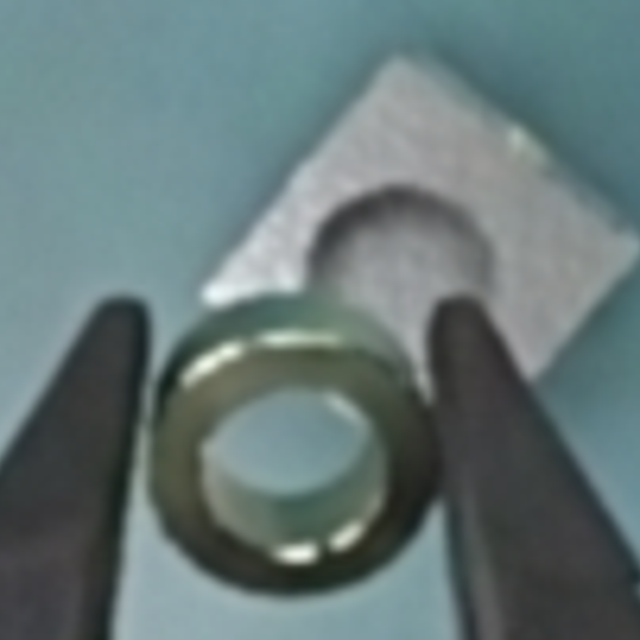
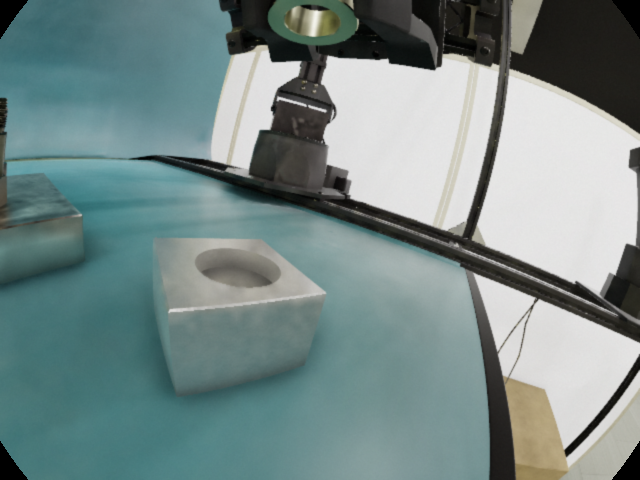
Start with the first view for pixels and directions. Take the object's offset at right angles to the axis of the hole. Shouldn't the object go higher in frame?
No
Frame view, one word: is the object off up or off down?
up
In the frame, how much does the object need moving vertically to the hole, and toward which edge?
3.9 mm, toward the bottom edge
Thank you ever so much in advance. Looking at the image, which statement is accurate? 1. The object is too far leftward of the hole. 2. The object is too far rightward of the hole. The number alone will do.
1
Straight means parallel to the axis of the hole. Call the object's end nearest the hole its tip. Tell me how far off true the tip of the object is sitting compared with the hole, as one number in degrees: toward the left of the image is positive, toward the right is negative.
10°
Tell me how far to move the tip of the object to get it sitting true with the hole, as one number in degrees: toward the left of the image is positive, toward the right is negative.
-10°
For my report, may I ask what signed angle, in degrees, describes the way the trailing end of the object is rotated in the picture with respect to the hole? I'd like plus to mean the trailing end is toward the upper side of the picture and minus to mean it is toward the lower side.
-6°
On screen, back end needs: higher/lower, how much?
Higher, 6°
